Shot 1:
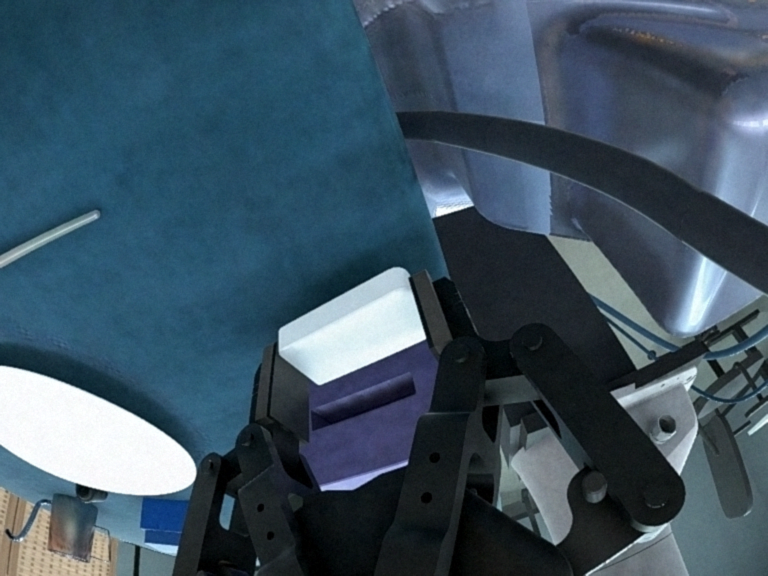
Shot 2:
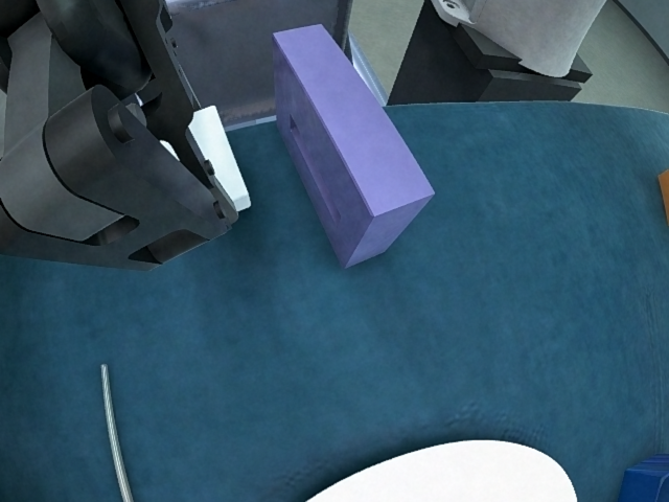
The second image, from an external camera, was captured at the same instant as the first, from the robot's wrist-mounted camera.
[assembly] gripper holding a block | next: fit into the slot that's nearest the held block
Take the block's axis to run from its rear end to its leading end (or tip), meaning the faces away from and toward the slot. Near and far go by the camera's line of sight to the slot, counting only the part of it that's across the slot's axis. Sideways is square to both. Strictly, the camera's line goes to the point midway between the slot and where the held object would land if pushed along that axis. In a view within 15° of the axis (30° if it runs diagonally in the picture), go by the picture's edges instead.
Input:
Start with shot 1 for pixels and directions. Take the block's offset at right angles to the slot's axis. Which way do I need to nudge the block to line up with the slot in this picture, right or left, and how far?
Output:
Left, 21 mm

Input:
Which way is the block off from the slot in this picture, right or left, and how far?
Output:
Right, 21 mm
